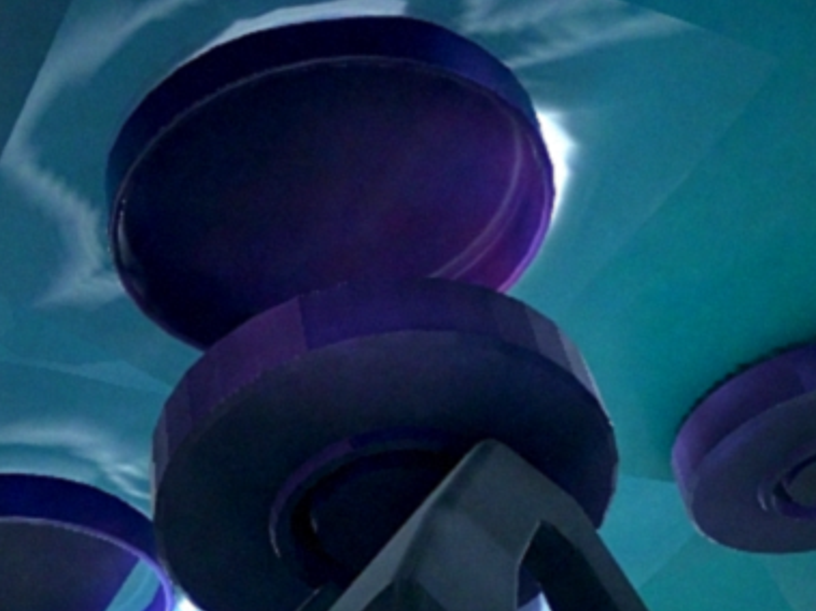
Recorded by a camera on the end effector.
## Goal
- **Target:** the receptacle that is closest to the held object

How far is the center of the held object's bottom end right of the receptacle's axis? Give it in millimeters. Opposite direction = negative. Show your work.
Leading end at (374, 440), receptacle at (334, 229)
Gap along the axis ≈ 35.8 mm
Pushed straight in, it lands at (335, 229)
Its miss has a component of 0.3 px right
Scale that way ≈ 7.29 px/mm
Offset = 0.3 / 7.29 = 0.0 mm
So: 0.0
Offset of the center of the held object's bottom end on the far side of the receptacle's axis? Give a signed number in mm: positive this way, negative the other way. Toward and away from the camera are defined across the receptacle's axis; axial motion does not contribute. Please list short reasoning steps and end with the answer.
Leading end at (374, 440), receptacle at (334, 229)
Gap along the axis ≈ 35.8 mm
Pushed straight in, it lands at (335, 229)
Its miss has a component of 0.5 px towards the camera
Scale that way ≈ 4.94 px/mm
Offset = 0.5 / 4.94 = 0.1 mm
So: -0.1
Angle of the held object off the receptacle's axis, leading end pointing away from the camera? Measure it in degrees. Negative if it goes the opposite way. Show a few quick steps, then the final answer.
If it were straight, the held object would be seen about 55° from end-on
It's seen about 46° from end-on
Its tail end leans 55 - 46 = 9° towards the camera, so its leading end points away from the camera
So: 9
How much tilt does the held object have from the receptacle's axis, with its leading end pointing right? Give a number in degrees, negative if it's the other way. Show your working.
Leading end at (374, 440)
10 mm back along its center line: (388, 501)
If it were straight, that would be at (387, 509)
The difference has a component of 2.2 px right
At about 8.49 px/mm, that's 2.2 / 8.49 = 0.3 mm
Its tail end leans asin(0.3 / 10) = 2° that way, so its leading end points left
So: -2
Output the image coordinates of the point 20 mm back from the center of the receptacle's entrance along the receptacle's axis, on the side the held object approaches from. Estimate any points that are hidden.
(355, 342)
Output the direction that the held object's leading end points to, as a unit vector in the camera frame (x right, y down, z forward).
[-0.15, -0.64, 0.76]
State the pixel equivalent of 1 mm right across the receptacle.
7.3
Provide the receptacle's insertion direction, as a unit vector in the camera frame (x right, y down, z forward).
[-0.14, -0.75, 0.65]
